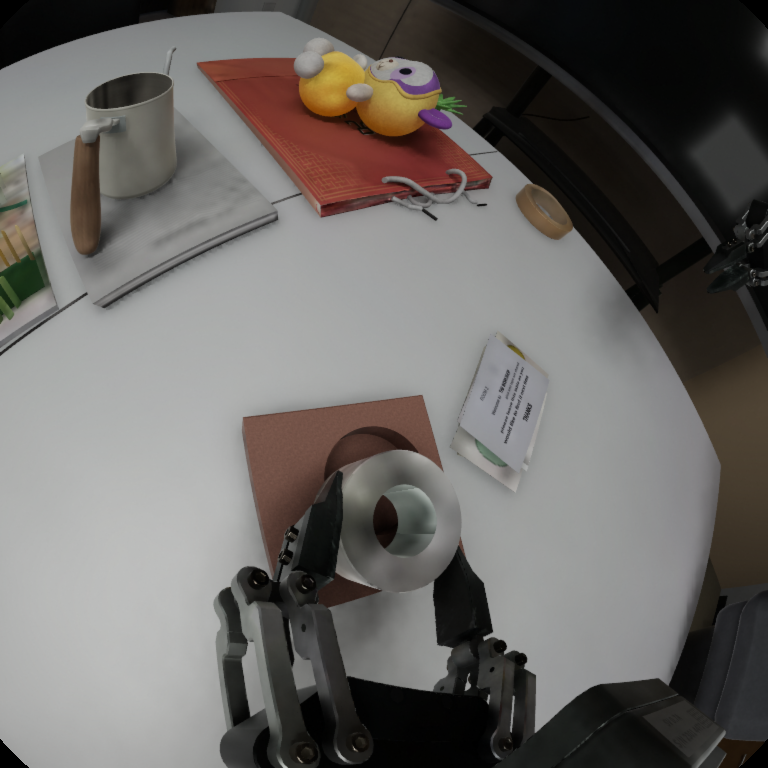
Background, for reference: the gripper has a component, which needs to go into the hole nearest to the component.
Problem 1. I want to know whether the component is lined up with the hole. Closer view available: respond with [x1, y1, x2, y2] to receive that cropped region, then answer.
[150, 360, 500, 710]
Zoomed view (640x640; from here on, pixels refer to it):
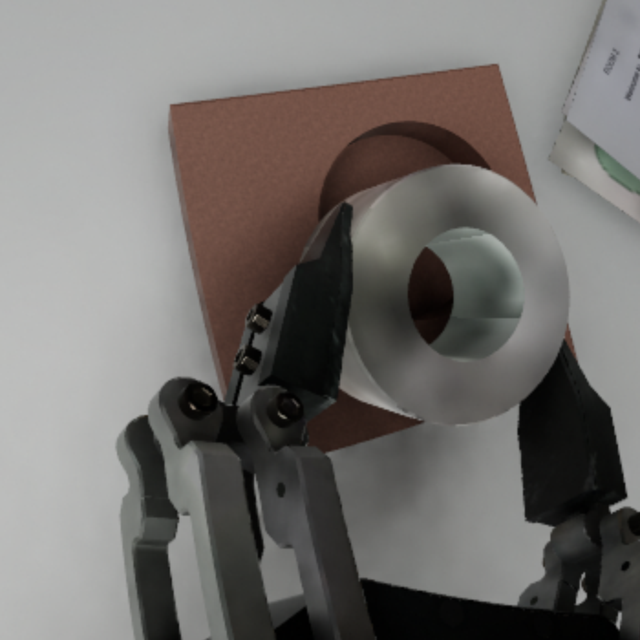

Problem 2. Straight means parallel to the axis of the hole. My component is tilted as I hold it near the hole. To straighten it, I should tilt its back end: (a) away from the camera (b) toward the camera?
b

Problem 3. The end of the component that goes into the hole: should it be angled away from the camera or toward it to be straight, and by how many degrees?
Away from the camera, 7°

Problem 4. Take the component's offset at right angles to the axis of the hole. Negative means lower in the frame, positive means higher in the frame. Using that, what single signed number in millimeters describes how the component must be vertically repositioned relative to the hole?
+22.0 mm

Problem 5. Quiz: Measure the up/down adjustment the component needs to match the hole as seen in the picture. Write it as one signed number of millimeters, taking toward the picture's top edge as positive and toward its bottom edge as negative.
+22.0 mm

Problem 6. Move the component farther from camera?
Yes

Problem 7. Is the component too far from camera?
No

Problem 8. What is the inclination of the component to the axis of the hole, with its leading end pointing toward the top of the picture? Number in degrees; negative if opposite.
+2
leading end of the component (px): x=403, y=296
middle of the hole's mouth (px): x=418, y=218
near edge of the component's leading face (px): x=295, y=317
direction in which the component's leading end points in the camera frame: [-0.49, 0.33, 0.80]
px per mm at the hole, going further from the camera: 2.9
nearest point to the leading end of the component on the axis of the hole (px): x=449, y=208
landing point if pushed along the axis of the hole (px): x=375, y=296
